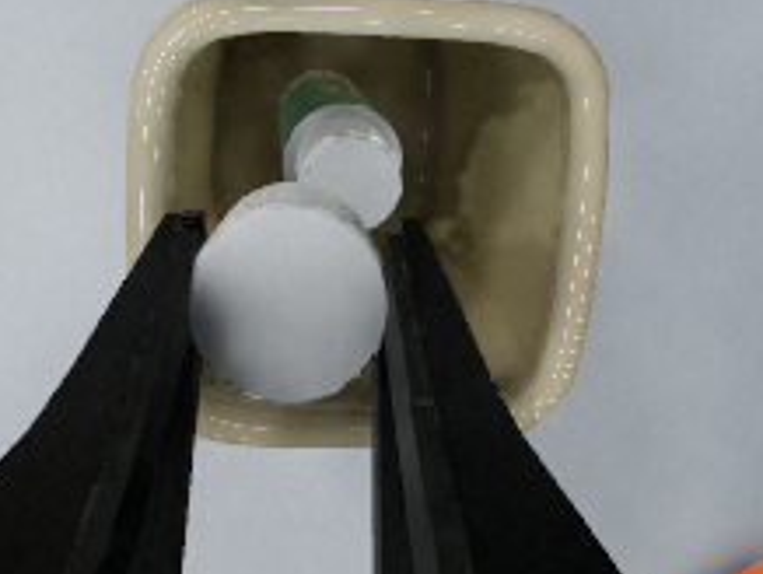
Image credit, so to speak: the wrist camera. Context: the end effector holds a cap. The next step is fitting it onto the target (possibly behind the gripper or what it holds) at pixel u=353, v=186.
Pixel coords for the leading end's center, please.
[292, 261]
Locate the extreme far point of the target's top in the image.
[363, 231]
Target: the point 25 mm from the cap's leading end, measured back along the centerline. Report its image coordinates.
[288, 305]
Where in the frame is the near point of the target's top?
[342, 139]
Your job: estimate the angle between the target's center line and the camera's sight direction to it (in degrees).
15.6 degrees
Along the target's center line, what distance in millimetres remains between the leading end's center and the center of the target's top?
20.2 mm
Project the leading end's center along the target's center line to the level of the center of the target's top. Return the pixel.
[289, 223]
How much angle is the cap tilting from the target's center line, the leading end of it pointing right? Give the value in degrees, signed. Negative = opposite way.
1.0
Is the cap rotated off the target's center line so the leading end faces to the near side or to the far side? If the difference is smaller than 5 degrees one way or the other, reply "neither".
far side
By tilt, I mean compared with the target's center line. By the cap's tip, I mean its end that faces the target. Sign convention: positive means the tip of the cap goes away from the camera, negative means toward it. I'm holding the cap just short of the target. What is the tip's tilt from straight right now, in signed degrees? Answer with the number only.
8.1
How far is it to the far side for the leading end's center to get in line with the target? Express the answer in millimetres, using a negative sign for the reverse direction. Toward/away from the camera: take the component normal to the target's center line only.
-3.9
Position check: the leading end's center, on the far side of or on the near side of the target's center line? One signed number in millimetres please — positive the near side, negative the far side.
-3.9
